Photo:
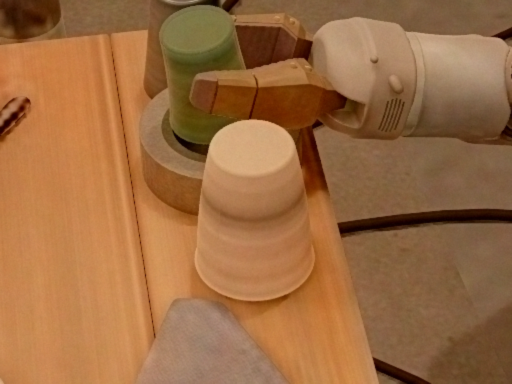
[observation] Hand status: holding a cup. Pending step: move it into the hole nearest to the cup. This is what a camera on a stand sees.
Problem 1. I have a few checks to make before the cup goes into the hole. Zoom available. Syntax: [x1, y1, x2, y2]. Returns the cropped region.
[100, 30, 300, 230]
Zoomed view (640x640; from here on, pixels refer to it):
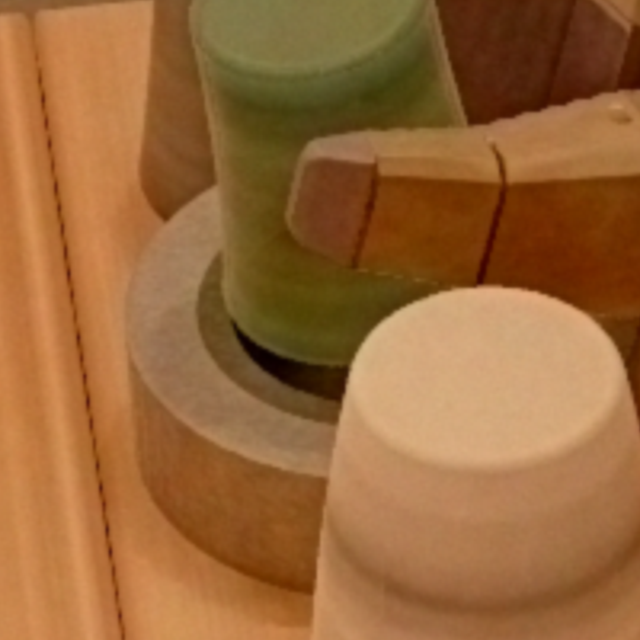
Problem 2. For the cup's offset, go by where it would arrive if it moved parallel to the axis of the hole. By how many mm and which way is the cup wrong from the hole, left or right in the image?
4 mm left
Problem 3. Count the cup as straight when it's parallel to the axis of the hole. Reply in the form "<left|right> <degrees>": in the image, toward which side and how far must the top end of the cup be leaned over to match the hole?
right 8
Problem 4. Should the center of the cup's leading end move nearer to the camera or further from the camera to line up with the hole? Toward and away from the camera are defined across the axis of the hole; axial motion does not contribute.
Nearer
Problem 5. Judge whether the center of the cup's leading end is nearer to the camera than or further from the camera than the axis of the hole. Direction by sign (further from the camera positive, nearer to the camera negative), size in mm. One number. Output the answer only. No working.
5
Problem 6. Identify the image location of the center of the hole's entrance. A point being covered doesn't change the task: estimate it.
(385, 302)
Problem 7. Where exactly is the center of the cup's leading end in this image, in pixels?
(367, 268)
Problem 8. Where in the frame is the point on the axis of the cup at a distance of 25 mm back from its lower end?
(350, 189)
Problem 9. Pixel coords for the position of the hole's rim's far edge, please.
(381, 204)
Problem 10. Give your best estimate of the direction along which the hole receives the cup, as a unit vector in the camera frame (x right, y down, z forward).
[0.01, 0.73, 0.68]
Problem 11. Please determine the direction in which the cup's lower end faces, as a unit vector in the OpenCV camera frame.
[0.14, 0.71, 0.69]
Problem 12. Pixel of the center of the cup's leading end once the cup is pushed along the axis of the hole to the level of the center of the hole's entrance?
(368, 289)
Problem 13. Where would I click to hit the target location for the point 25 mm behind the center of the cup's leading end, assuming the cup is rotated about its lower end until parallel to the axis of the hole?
(364, 187)
